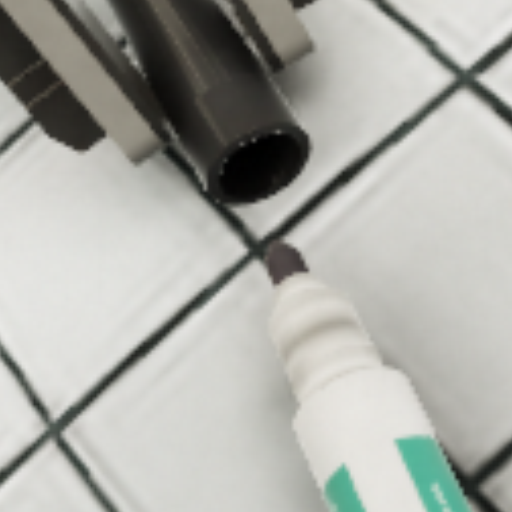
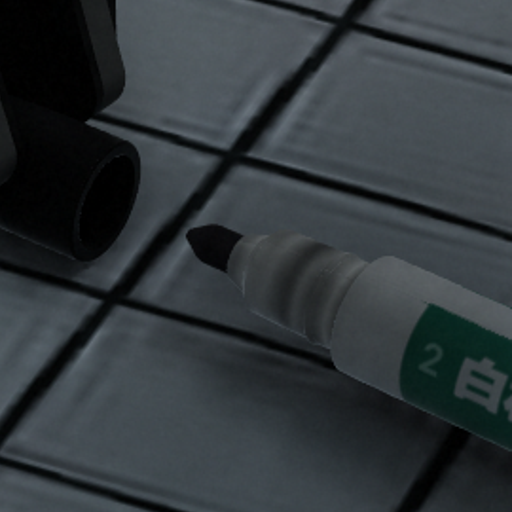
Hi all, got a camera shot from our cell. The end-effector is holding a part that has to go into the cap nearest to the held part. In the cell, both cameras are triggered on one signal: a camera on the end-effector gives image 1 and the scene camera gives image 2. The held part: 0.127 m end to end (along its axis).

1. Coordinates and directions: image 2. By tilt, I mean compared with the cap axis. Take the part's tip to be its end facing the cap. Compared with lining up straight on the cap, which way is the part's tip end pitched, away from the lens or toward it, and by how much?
Away from the lens, 4°
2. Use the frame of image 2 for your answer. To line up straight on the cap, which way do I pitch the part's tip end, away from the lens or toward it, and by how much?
Toward the lens, 4°
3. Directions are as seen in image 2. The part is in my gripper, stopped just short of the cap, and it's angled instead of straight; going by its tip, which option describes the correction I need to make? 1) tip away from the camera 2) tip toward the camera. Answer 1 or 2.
2
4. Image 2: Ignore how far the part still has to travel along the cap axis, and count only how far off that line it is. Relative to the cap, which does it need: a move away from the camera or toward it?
away
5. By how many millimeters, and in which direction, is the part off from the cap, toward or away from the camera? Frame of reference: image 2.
4.3 mm toward the camera
